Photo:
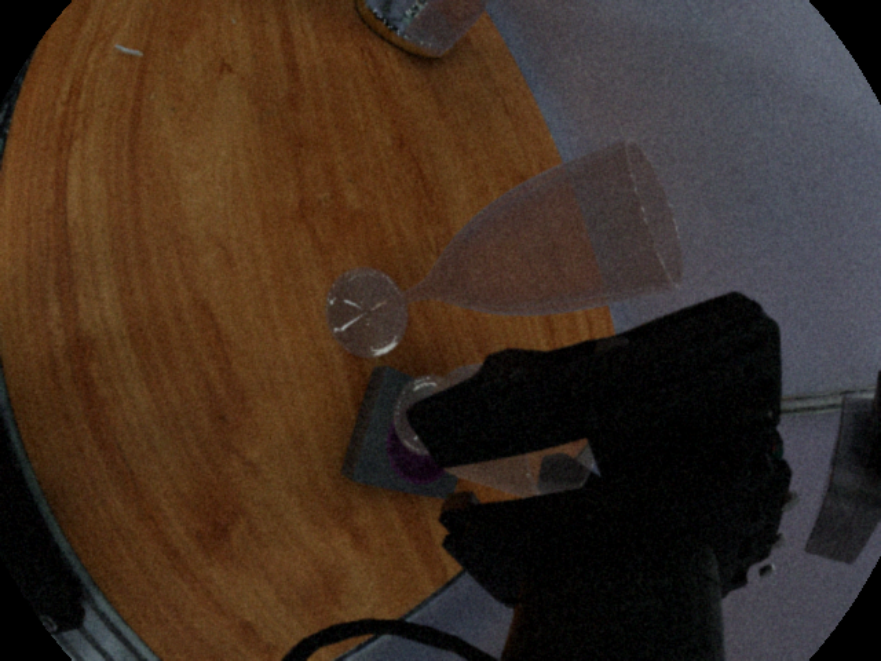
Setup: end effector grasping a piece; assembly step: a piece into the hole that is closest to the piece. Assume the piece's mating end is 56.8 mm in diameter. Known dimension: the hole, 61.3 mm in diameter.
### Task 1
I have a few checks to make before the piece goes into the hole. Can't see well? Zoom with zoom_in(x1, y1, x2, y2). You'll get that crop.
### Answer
zoom_in(300, 310, 560, 570)
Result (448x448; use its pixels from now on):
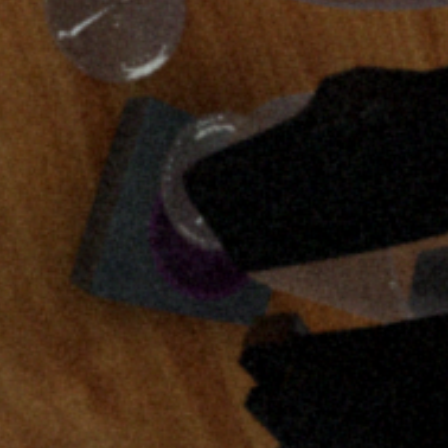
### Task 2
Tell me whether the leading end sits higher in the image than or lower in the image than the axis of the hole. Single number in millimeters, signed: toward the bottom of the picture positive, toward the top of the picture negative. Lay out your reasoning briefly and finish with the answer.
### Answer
Leading end at (220, 181), hole at (216, 226)
Gap along the axis ≈ 15.1 mm
Pushed straight in, it lands at (199, 178)
Its miss has a component of 44.5 px toward the top of the picture
Scale that way ≈ 2.28 px/mm
Offset = 44.5 / 2.28 = 19.5 mm
=> -19.5
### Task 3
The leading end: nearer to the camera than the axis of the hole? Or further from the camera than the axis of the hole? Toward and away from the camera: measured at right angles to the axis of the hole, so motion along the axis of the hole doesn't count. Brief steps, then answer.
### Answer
Leading end at (220, 181), hole at (216, 226)
Gap along the axis ≈ 15.1 mm
Pushed straight in, it lands at (199, 178)
Its miss has a component of 25.7 px nearer to the camera
Scale that way ≈ 1.88 px/mm
Offset = 25.7 / 1.88 = 13.7 mm
=> nearer
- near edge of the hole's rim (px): (157, 216)
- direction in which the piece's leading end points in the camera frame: [-0.60, 0.11, 0.79]
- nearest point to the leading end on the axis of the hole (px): (237, 231)
